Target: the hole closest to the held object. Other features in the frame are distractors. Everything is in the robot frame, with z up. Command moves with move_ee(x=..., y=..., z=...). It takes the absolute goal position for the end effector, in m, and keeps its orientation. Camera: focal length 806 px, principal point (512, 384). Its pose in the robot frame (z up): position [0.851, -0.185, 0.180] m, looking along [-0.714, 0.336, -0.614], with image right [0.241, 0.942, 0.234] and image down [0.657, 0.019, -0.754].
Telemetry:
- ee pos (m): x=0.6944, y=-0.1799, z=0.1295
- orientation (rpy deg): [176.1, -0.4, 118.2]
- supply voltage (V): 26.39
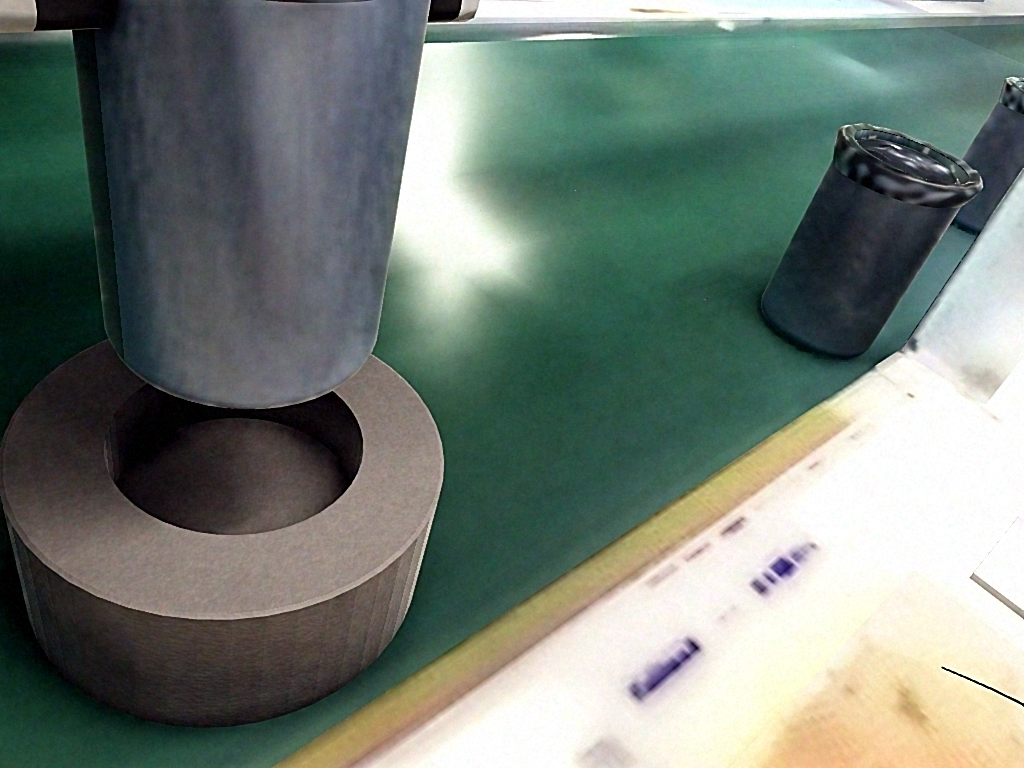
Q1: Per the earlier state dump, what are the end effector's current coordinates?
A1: x=0.6944, y=-0.1799, z=0.1295
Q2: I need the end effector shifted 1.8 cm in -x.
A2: move_ee(x=0.6764, y=-0.1799, z=0.1295)
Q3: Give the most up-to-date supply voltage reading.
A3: 26.39 V
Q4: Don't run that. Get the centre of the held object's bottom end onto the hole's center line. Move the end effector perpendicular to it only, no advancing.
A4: move_ee(x=0.6975, y=-0.1807, z=0.1295)
